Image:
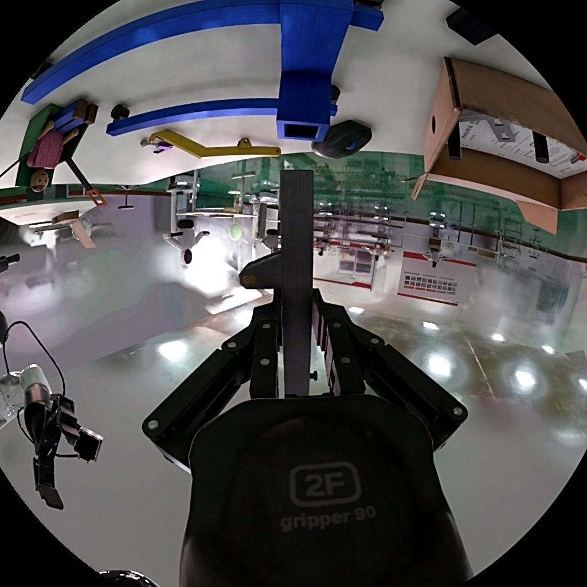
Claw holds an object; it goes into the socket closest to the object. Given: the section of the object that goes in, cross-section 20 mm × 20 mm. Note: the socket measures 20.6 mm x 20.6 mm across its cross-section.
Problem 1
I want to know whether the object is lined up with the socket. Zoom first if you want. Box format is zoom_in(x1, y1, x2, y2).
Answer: zoom_in(230, 100, 460, 330)
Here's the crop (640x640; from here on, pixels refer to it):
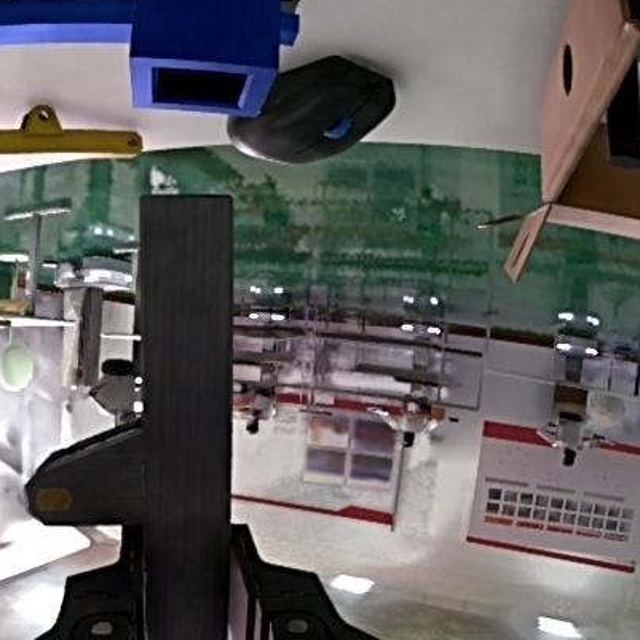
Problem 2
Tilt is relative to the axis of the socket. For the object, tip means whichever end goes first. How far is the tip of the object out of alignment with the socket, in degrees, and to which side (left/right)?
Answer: 3.9 degrees, left
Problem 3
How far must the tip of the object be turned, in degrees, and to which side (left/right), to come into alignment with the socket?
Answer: 3.9 degrees, right
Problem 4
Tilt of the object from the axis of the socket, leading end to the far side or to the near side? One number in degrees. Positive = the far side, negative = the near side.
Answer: -3.4
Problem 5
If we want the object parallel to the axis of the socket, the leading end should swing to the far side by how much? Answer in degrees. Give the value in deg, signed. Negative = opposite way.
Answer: 3.4
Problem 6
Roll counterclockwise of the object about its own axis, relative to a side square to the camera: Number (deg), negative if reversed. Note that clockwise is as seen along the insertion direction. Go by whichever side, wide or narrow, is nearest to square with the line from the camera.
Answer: -2.8
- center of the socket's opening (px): [199, 88]
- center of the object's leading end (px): [184, 201]
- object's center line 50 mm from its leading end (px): [185, 415]
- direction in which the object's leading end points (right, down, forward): [0.00, -0.95, -0.33]
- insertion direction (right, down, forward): [0.06, -0.96, -0.27]
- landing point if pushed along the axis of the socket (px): [192, 85]
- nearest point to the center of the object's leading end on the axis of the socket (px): [191, 203]
